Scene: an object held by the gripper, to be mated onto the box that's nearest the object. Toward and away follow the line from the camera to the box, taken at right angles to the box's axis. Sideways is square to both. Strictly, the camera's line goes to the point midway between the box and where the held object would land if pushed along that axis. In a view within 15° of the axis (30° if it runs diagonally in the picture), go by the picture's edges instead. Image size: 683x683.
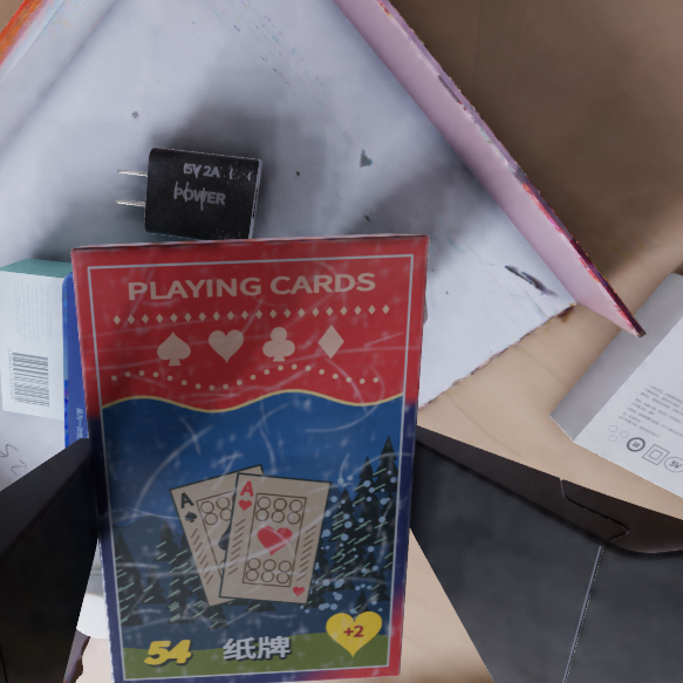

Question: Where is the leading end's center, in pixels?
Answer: (243, 448)

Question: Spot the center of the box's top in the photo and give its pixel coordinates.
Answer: (131, 389)

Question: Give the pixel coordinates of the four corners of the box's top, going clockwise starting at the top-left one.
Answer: (59, 268), (214, 286), (195, 497), (63, 474)

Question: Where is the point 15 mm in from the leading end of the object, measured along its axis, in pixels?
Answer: (251, 480)

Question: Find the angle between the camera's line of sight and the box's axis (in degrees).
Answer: 29 degrees

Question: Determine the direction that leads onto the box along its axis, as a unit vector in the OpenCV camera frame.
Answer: [0.18, -0.34, 0.92]

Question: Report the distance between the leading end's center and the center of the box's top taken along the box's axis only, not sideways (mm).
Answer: 85.7 mm

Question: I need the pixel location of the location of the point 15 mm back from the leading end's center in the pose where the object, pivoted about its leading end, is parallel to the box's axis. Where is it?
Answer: (234, 487)

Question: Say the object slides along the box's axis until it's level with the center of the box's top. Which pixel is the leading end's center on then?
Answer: (268, 333)

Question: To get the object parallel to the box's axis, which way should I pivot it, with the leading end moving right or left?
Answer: right

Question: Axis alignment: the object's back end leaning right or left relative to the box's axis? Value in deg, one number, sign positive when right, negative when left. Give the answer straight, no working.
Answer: 8

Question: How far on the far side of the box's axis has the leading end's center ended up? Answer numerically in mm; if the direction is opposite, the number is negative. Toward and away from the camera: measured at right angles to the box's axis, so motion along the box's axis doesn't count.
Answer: -48.0

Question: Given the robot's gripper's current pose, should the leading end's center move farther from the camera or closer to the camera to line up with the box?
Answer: farther

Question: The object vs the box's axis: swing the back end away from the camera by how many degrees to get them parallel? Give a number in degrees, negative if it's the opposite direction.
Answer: 11

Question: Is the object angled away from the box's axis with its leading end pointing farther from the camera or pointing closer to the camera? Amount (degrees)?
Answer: farther, 11 degrees

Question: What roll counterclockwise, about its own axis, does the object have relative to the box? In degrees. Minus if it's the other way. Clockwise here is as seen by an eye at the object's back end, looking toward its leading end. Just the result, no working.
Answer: 7

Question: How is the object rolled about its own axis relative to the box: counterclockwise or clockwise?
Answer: counterclockwise

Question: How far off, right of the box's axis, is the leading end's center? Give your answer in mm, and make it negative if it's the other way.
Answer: 35.6

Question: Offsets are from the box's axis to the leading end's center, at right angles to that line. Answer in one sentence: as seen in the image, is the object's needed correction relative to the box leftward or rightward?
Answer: Its needed correction is leftward.
